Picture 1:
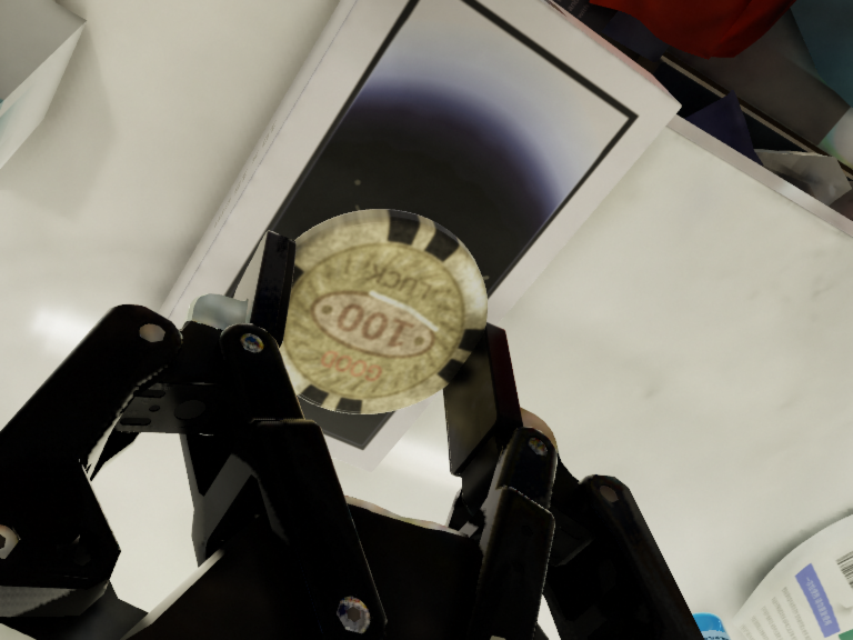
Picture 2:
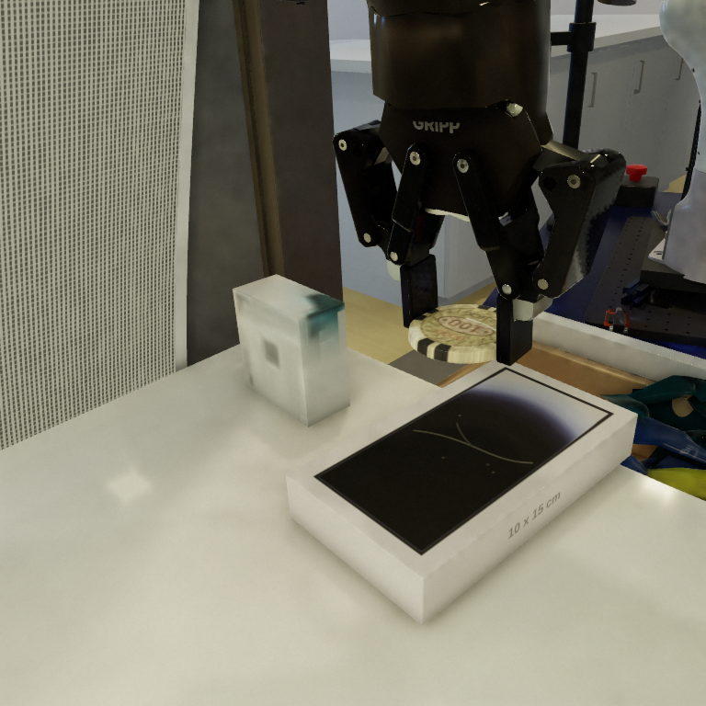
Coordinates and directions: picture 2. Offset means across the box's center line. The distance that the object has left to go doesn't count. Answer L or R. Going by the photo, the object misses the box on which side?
L
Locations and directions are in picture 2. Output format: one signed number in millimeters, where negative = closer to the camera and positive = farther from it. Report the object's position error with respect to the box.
16
